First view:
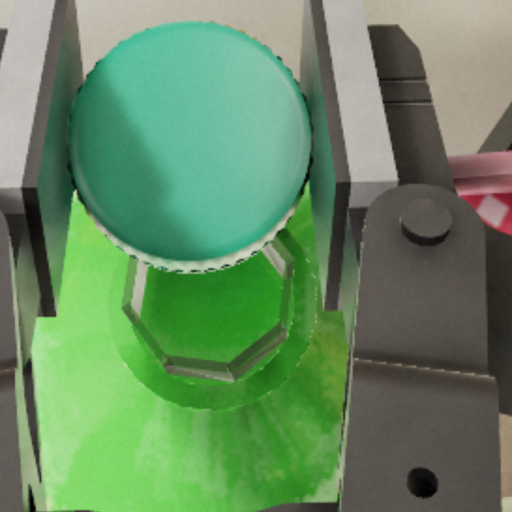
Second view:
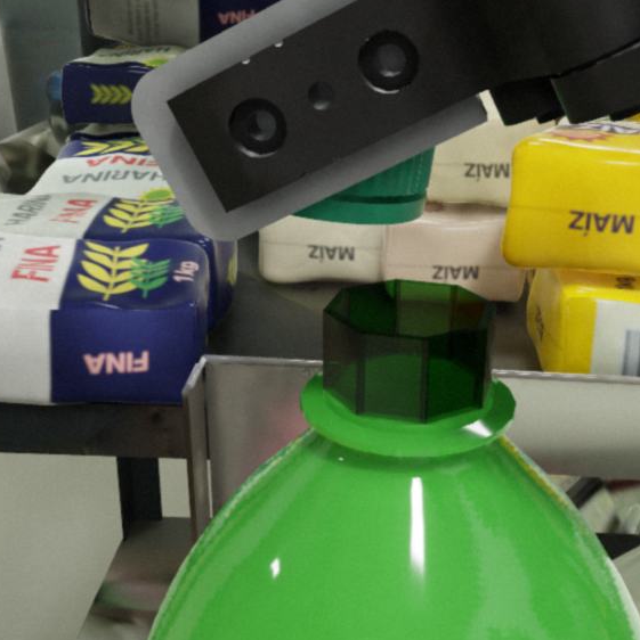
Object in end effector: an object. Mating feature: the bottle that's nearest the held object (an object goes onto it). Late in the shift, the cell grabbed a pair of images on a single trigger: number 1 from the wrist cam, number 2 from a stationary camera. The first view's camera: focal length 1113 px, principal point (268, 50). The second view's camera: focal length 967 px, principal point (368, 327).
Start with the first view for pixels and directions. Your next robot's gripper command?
Swing the object's back end 2 deg left and 9 deg up in the image, pivoting on its lower end. Move the object 2 mm right and 14 mm down in the image. Then guide it straight on.
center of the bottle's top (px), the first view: (208, 283)
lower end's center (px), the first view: (192, 155)
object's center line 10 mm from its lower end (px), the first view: (191, 144)
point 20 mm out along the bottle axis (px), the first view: (202, 255)
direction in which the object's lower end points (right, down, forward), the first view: [-0.05, 0.23, 0.97]
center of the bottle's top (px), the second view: (411, 307)
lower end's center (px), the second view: (314, 191)
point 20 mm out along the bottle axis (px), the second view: (415, 174)
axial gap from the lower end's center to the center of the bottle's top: 17 mm
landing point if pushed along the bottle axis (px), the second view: (314, 305)
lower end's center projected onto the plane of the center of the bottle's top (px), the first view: (198, 189)
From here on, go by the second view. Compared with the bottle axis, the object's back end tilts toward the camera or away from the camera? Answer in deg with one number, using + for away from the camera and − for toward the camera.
1
